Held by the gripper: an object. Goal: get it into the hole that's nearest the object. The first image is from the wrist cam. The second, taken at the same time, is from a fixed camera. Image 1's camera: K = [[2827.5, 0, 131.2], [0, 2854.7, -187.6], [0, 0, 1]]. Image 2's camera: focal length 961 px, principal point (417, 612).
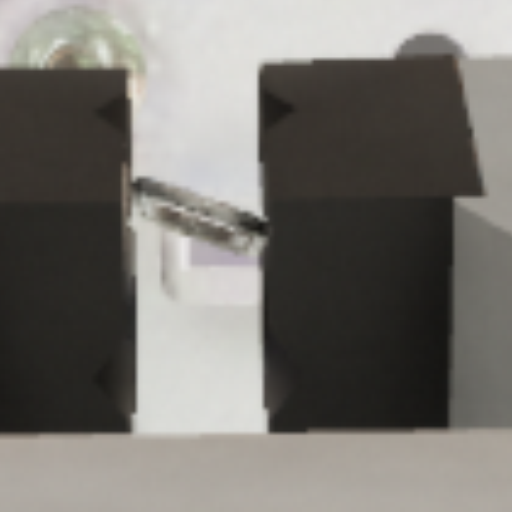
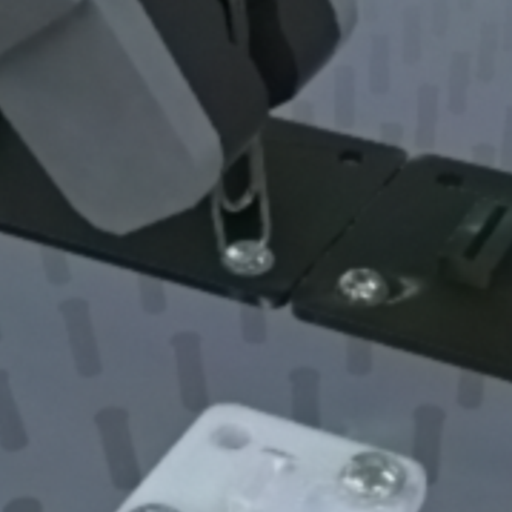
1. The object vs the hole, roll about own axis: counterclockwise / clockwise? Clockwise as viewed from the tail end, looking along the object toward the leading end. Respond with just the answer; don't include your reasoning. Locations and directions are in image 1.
Clockwise
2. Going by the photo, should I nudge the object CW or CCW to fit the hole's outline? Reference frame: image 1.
Nudge it 21° CCW.
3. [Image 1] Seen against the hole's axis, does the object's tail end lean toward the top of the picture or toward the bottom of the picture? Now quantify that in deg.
1 deg up
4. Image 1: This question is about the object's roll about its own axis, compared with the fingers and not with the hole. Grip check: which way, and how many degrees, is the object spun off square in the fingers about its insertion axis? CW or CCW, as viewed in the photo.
CW 21°
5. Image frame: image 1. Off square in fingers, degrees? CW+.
+21°
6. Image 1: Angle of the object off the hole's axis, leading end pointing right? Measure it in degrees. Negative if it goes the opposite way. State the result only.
-5
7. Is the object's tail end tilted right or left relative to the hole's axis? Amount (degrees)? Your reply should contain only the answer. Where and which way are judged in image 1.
5 deg right
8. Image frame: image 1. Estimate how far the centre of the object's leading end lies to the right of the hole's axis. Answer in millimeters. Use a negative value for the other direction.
-0.5
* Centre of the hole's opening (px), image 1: (250, 250)
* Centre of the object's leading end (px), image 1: (195, 231)
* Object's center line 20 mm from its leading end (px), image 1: (194, 215)
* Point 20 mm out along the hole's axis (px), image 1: (225, 243)
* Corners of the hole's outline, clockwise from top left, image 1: (179, 235), (320, 231), (321, 265), (180, 268)
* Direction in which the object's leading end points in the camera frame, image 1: [0.03, 0.18, 0.98]
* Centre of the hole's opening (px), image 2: (264, 476)
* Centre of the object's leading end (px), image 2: (248, 265)
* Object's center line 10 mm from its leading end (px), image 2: (238, 189)
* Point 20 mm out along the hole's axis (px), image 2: (253, 366)
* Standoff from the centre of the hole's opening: 34.8 mm
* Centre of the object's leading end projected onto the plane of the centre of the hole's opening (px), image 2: (268, 475)
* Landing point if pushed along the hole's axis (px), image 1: (243, 244)
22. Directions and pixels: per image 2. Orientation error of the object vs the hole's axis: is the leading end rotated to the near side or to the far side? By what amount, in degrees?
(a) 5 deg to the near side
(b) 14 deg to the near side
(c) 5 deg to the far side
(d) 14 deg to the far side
c
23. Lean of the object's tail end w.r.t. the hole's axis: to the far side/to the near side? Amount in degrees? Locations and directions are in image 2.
5 deg to the near side
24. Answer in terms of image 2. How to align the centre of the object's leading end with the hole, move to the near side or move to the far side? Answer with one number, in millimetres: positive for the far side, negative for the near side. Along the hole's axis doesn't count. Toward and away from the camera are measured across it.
-0.2
